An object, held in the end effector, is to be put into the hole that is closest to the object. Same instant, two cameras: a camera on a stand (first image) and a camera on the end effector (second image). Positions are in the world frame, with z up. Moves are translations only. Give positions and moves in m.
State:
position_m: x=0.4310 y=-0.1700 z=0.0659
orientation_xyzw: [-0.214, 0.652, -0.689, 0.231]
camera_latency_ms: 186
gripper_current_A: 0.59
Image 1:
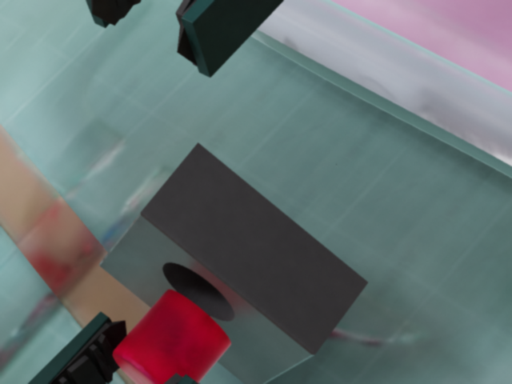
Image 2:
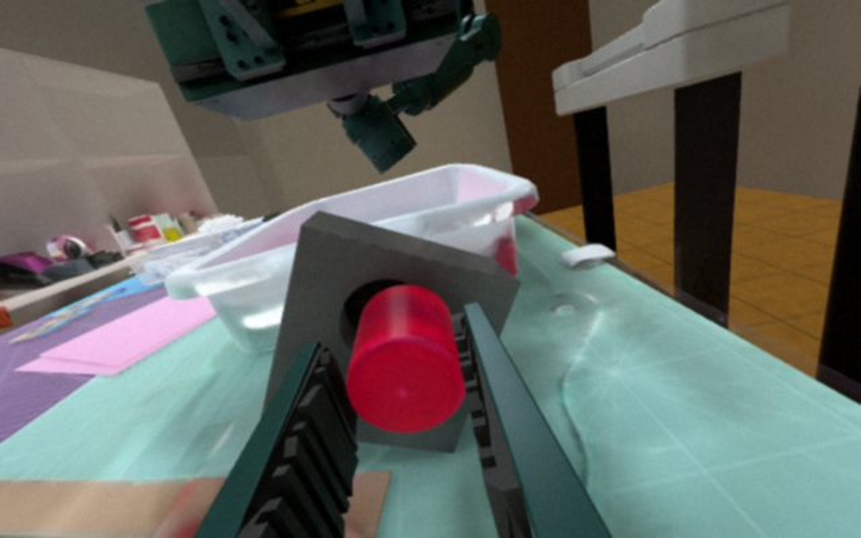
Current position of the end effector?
x=0.4310 y=-0.1700 z=0.0659
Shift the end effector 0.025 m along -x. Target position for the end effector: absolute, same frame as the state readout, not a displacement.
x=0.4060 y=-0.1700 z=0.0659
